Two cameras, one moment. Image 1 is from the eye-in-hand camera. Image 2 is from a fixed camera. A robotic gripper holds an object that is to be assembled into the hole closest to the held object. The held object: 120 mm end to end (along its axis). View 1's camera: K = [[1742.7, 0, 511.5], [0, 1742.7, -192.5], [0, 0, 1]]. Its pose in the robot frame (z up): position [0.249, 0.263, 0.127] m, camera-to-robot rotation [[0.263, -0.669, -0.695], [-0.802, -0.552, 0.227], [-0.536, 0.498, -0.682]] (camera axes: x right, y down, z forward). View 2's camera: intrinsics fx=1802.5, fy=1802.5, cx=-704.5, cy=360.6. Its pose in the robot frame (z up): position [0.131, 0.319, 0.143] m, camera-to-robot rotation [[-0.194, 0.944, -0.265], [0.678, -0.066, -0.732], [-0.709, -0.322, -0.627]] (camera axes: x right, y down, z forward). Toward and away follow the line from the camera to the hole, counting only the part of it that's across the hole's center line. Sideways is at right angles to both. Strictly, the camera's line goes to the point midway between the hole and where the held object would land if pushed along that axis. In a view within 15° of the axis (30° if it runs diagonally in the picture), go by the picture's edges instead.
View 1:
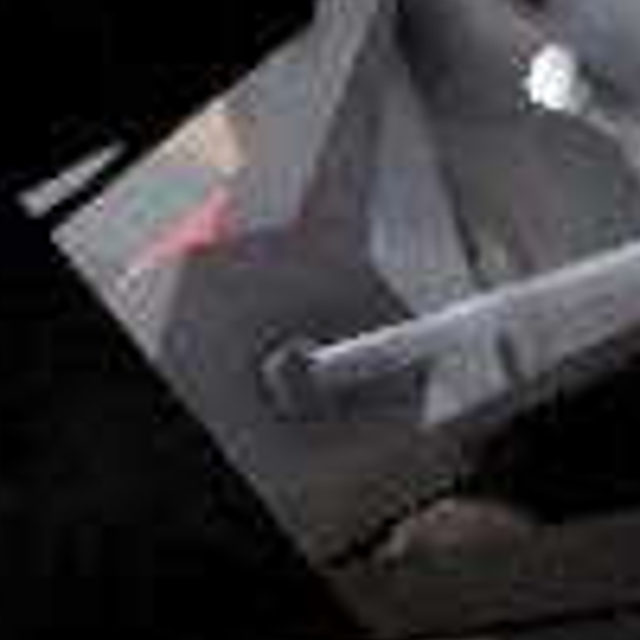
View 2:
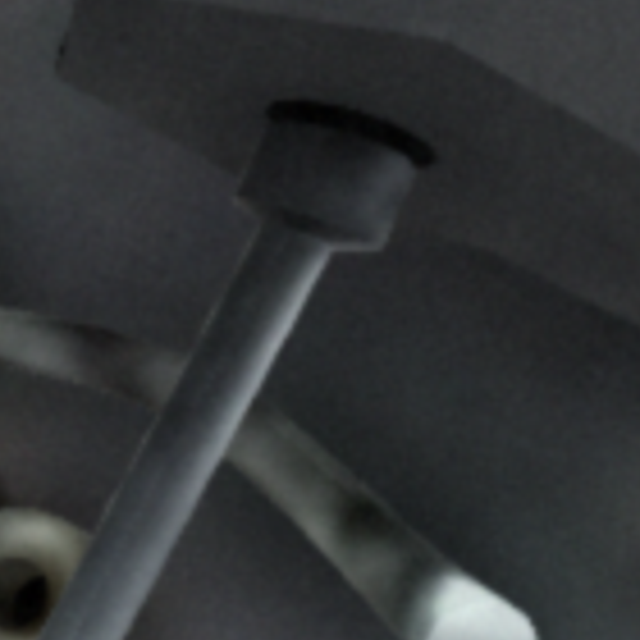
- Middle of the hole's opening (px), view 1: [296, 379]
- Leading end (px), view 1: [295, 381]
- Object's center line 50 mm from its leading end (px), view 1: [621, 269]
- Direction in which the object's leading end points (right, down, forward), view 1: [-0.61, 0.40, 0.69]
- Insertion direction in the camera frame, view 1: [-0.54, 0.42, 0.73]
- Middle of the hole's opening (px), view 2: [349, 134]
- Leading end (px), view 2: [341, 144]
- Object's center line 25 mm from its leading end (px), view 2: [119, 569]
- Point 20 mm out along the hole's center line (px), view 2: [181, 476]
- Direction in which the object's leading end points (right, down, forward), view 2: [0.42, -0.90, -0.10]
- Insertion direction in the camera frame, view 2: [0.43, -0.90, -0.02]
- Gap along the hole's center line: 1 mm
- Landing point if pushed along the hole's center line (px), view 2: [348, 130]
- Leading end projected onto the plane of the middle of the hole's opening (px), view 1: [291, 382]

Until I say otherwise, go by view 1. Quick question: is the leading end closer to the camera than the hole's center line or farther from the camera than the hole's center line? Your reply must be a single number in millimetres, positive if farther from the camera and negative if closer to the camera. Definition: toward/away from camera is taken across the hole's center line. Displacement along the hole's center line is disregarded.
-1

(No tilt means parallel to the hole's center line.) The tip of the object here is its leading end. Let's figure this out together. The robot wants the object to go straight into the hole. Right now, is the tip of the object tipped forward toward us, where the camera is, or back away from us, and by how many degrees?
Forward toward us, 4.3 degrees.

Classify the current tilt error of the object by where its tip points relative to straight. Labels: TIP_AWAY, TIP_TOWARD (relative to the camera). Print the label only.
TIP_TOWARD
